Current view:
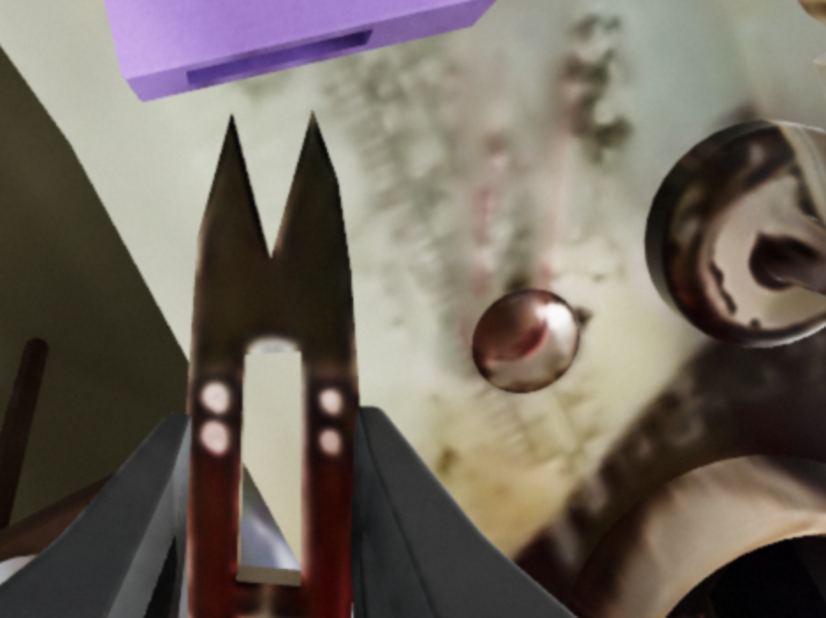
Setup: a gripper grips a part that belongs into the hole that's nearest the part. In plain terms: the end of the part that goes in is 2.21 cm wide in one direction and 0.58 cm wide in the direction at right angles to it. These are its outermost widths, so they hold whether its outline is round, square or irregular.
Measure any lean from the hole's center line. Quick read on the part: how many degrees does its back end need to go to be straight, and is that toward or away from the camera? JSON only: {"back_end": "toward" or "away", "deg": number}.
{"back_end": "away", "deg": 2}
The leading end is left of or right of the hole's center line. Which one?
left
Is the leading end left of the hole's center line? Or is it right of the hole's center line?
left
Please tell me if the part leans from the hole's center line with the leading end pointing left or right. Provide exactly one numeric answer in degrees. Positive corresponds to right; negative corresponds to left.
14
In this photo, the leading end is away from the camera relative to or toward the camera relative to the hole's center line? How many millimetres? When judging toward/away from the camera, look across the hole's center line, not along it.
11.9 mm away
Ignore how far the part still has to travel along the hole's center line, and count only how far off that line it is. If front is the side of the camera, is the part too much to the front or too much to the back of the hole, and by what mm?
Too much to the back, 11.9 mm.
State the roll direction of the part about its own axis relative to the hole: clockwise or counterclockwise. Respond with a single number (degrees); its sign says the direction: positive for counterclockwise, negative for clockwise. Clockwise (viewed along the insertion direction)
3
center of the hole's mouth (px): (278, 57)
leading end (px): (273, 112)
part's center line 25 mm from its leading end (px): (272, 292)
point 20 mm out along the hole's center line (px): (316, 211)
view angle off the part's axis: 79 degrees
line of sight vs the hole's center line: 77 degrees
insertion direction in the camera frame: [-0.23, -0.97, 0.09]
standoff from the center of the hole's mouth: 4.7 mm
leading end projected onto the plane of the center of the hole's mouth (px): (265, 80)
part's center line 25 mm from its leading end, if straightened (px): (315, 287)
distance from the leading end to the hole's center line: 12.2 mm
